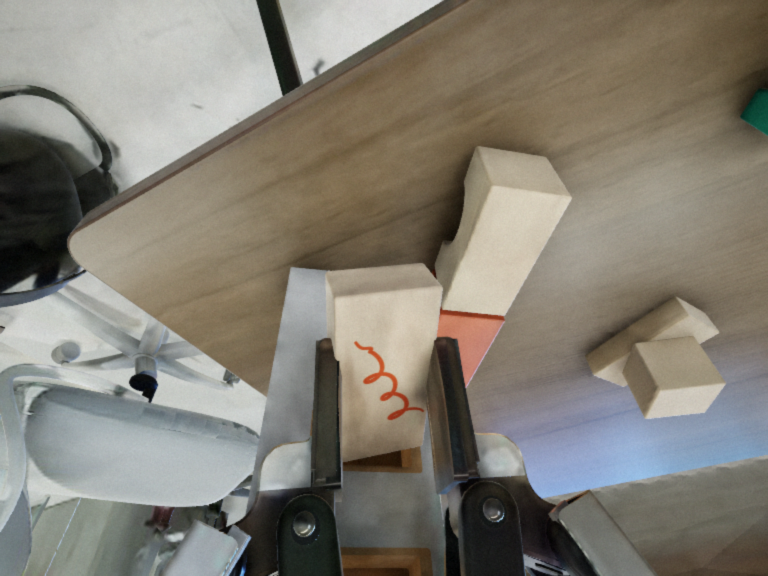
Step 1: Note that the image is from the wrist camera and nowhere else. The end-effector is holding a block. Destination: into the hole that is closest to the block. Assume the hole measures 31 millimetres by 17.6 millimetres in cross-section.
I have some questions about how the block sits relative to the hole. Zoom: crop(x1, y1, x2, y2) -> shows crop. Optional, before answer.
crop(240, 210, 550, 520)
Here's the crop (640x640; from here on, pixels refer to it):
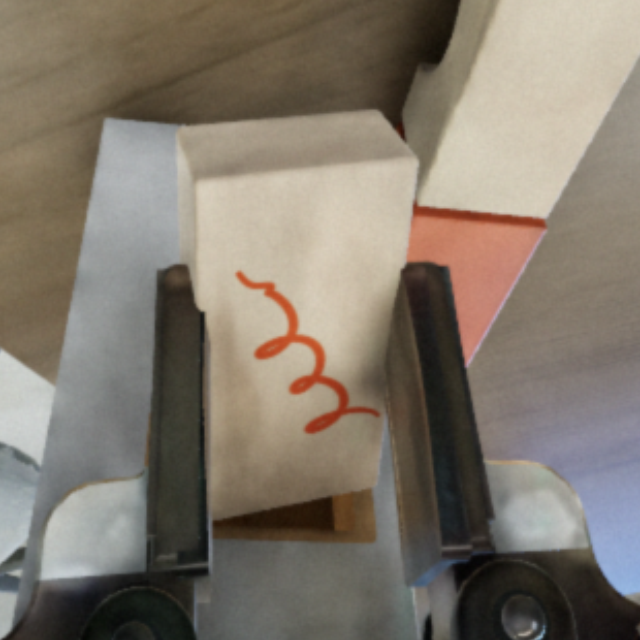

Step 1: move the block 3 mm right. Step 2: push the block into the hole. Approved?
No. That move goes the wrong way. Tilt the block's rear end 11° right and 13° to the near side, pivoting on its leading end. Roll it 12° clockwise, as seen from its rear end. Move the block 3 mm left. Then push it straight in.

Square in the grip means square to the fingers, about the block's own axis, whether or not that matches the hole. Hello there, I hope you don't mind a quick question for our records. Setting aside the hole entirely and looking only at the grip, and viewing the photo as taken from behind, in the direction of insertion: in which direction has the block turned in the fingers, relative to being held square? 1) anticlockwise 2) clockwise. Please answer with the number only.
1

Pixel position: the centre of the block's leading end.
(280,468)

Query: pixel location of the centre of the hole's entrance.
(259,474)

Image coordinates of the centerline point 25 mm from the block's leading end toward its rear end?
(285,351)

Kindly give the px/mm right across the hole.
6.1

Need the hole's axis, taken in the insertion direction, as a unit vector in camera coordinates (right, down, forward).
[-0.16, 0.70, 0.69]

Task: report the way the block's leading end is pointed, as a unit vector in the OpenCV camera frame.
[-0.04, 0.87, 0.49]

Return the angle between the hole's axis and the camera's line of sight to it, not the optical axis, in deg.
26

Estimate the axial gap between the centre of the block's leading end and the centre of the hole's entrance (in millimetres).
4

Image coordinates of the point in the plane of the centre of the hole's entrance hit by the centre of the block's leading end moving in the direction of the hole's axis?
(277,478)

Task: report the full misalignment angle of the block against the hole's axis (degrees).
17
